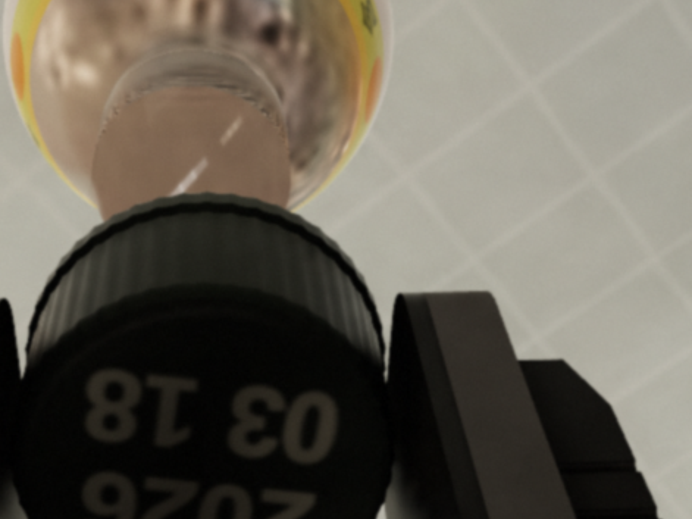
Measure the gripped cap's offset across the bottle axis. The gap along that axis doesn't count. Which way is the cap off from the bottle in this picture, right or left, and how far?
Right, 2.1 mm
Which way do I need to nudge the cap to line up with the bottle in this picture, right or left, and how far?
Left, 2.1 mm
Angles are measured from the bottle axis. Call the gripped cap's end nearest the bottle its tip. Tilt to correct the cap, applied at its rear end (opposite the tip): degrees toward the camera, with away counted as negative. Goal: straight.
-2°
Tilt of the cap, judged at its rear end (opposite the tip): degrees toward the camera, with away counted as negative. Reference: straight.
2°
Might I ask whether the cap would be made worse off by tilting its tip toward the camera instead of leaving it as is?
No
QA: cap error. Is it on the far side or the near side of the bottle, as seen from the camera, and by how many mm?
Near side, 3.0 mm
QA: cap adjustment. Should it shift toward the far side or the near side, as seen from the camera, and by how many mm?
Far side, 3.0 mm
